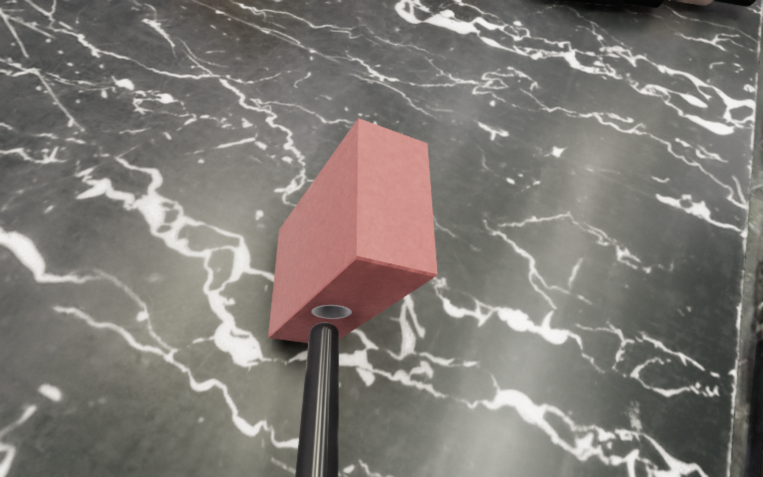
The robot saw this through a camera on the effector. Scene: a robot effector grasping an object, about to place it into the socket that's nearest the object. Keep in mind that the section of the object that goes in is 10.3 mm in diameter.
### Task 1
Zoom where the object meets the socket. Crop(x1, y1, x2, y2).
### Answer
crop(240, 280, 410, 450)
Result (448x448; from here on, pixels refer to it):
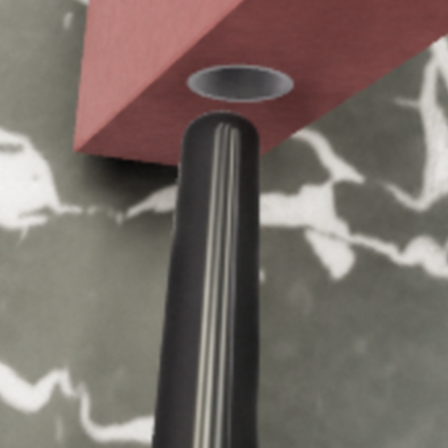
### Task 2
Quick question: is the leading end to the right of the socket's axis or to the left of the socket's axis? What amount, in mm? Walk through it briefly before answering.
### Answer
Leading end at [222, 115], socket at [240, 84]
Gap along the axis ≈ 4.7 mm
Pushed straight in, it lands at [224, 76]
Its miss has a component of 16.6 px to the left
Scale that way ≈ 8.46 px/mm
Offset = 16.6 / 8.46 = 2.0 mm
Answer: 2.0 mm left
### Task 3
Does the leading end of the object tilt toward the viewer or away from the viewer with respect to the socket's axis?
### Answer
away
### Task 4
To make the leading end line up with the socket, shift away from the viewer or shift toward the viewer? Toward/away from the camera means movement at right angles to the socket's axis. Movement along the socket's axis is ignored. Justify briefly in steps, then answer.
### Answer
Leading end at [222, 115], socket at [240, 84]
Gap along the axis ≈ 4.7 mm
Pushed straight in, it lands at [224, 76]
Its miss has a component of 6.7 px toward the viewer
Scale that way ≈ 2.94 px/mm
Offset = 6.7 / 2.94 = 2.3 mm
Answer: away
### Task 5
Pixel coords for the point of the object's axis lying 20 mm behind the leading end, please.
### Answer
[214, 286]
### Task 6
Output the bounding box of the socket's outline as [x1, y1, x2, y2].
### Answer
[194, 67, 286, 99]
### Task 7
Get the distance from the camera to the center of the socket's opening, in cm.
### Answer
15.3 cm
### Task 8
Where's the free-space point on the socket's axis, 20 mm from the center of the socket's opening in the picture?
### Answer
[233, 253]
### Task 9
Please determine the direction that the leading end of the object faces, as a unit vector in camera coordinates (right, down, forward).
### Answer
[-0.03, -0.81, 0.59]
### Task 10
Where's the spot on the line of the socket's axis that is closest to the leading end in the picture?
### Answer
[239, 121]
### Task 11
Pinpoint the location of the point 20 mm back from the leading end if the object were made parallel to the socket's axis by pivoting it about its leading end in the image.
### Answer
[214, 292]
